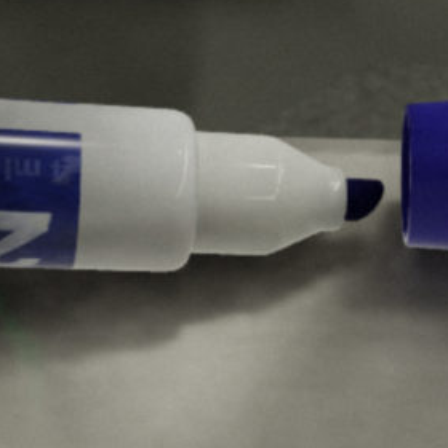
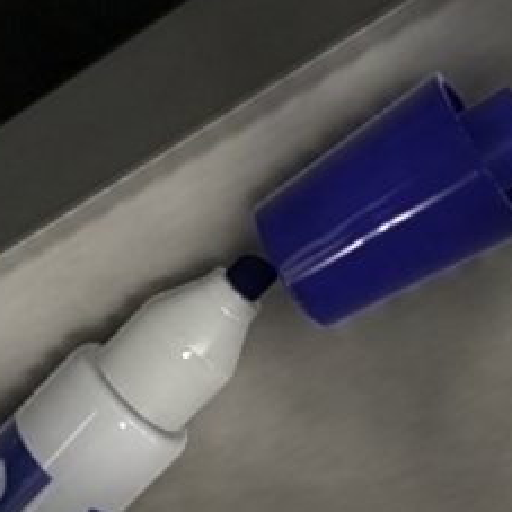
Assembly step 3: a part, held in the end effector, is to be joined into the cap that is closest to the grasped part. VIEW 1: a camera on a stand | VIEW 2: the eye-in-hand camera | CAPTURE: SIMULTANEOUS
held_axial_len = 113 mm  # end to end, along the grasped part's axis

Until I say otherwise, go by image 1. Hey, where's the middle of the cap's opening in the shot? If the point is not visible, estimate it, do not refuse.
[405, 175]

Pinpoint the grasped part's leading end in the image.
[381, 193]

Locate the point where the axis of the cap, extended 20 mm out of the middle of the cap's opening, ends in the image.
[222, 176]

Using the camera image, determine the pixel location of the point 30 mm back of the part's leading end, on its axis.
[109, 180]

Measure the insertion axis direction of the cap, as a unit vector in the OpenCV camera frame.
[1.00, 0.00, -0.04]

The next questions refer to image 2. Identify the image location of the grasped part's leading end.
[270, 261]

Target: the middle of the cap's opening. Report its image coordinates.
[293, 266]

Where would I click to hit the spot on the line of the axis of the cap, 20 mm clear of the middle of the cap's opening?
[146, 355]

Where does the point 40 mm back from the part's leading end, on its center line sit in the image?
[37, 497]

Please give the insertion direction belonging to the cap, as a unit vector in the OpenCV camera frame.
[0.78, -0.47, -0.42]

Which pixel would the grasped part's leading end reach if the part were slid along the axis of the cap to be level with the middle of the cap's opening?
[289, 249]

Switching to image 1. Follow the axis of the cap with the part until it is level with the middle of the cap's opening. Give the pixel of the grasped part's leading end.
[404, 193]

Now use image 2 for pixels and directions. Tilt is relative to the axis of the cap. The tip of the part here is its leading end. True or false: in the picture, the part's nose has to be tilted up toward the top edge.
False

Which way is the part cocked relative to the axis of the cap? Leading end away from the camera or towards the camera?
away

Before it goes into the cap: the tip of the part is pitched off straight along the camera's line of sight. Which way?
Away from the lens

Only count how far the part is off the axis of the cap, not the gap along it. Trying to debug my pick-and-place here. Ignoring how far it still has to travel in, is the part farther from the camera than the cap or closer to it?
Farther
